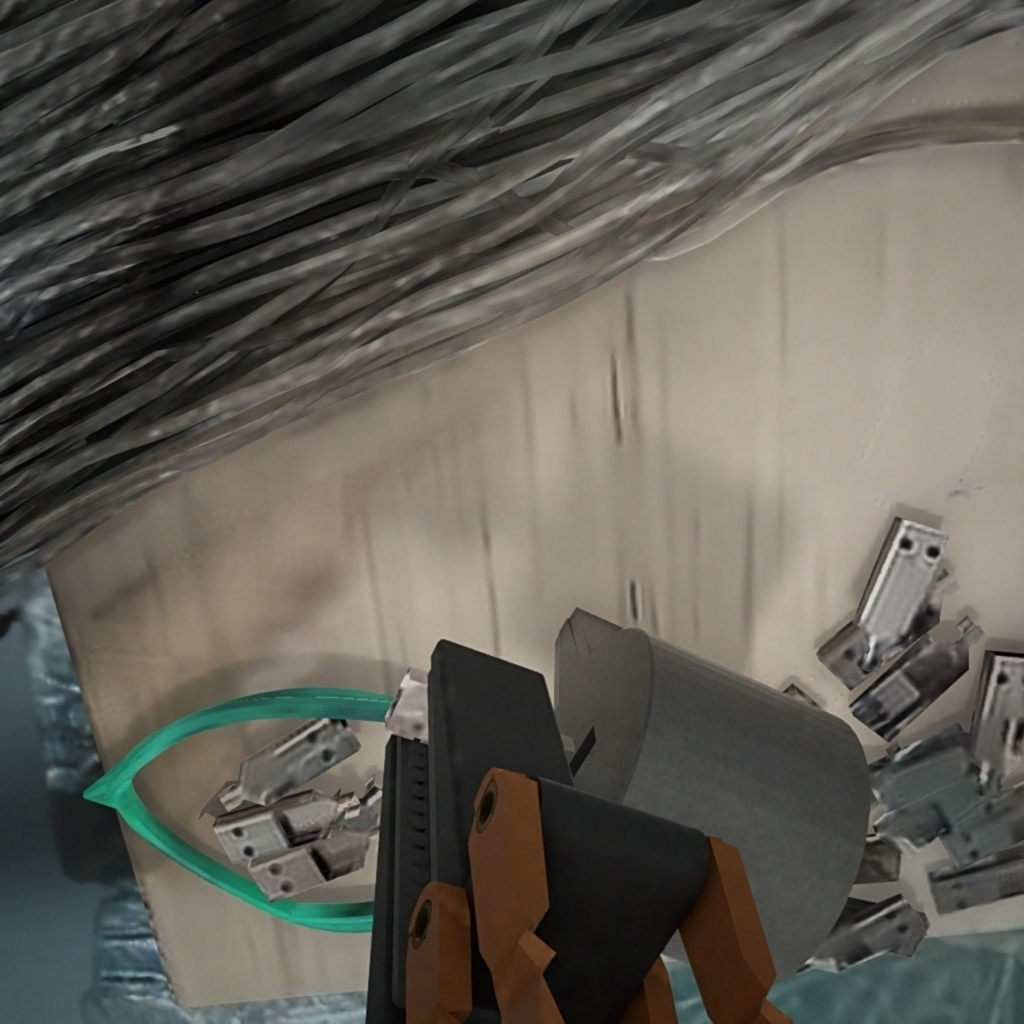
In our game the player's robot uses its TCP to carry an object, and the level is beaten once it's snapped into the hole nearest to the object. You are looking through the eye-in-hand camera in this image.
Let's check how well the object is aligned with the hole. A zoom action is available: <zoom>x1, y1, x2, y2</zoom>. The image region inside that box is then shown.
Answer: <zoom>310, 520, 660, 870</zoom>
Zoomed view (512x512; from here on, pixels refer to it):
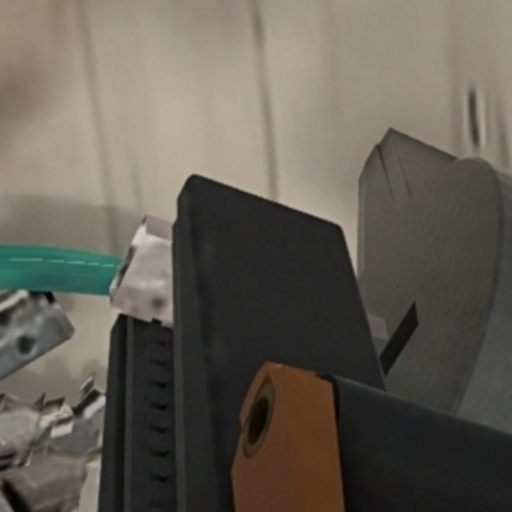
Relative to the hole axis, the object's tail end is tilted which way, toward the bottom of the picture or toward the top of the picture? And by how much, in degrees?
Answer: 5 degrees down
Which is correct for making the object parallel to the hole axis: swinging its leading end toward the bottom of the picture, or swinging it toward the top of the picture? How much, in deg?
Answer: 5 degrees down
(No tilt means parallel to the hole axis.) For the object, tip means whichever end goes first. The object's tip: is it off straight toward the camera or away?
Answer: Away, by 3°.
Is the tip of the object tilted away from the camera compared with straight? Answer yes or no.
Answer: yes
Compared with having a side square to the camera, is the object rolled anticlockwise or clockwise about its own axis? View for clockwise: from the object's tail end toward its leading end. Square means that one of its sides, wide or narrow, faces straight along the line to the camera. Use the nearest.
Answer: clockwise
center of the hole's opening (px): [392, 350]
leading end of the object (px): [378, 340]
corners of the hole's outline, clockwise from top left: [415, 299], [418, 324], [370, 401], [367, 374]
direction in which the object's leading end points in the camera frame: [0.91, 0.34, 0.25]
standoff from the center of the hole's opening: 2.3 mm
